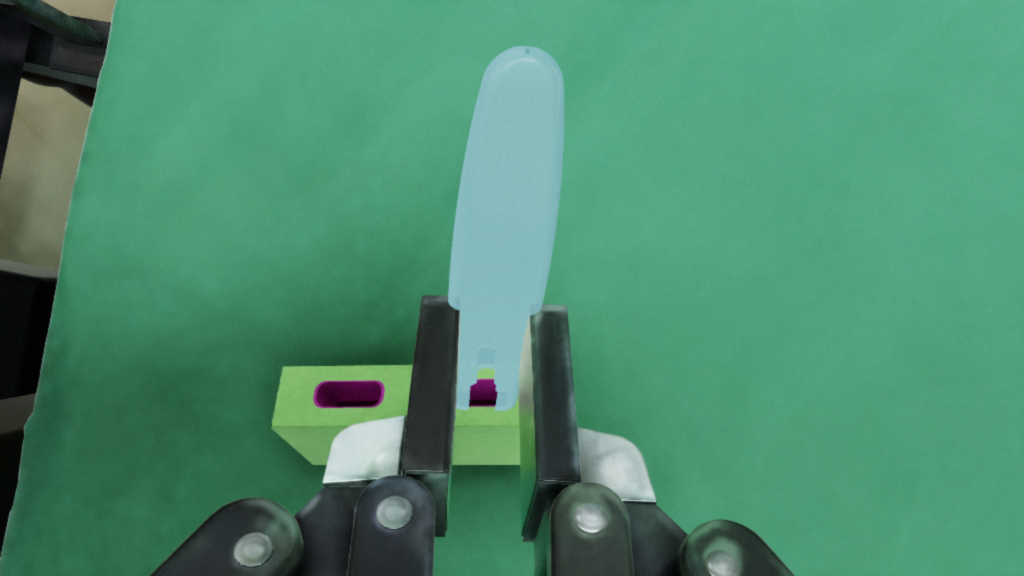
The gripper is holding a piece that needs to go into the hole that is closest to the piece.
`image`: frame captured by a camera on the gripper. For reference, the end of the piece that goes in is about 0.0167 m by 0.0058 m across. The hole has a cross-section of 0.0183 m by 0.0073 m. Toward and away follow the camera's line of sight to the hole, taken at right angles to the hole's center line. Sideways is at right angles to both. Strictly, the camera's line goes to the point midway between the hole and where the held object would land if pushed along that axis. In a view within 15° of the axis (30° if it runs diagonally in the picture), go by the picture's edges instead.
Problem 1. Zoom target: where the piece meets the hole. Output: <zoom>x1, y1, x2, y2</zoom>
<zoom>340, 250, 600, 510</zoom>
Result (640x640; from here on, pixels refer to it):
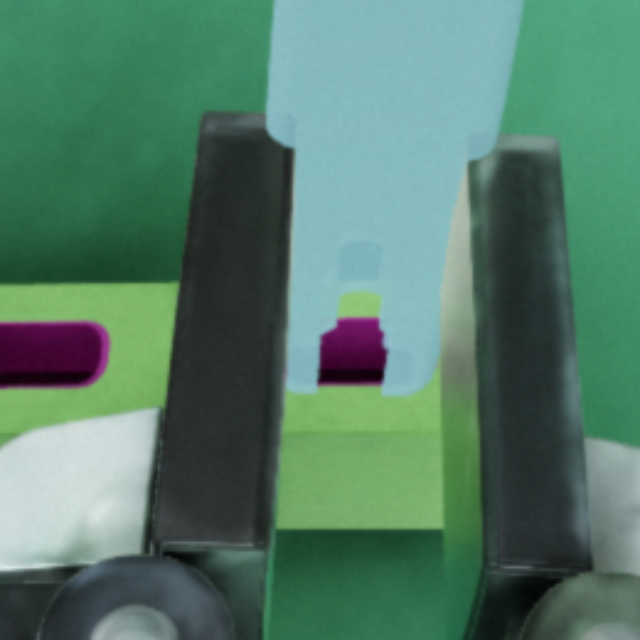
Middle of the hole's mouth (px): (348, 351)
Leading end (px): (350, 366)
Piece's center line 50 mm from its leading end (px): (380, 141)
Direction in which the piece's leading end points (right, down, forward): [-0.08, 0.47, 0.88]
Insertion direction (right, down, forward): [0.10, 0.49, 0.87]
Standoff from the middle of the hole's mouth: 19.5 mm
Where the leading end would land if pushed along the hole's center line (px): (375, 433)
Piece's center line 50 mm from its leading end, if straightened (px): (259, 124)
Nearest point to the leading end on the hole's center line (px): (321, 279)
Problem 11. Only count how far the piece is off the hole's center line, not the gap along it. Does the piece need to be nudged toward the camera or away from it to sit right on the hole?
Away from it
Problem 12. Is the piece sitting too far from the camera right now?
No
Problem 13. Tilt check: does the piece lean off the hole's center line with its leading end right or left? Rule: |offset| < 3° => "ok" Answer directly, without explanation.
Left
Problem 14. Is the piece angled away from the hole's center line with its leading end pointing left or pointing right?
Left
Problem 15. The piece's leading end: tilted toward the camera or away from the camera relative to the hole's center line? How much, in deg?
Away, 5.3°
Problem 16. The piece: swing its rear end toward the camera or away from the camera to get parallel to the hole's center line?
Away
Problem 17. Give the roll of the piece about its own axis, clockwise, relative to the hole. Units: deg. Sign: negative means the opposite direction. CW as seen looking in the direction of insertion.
-1.5
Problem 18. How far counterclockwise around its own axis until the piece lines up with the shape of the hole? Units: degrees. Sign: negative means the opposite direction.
-1.5
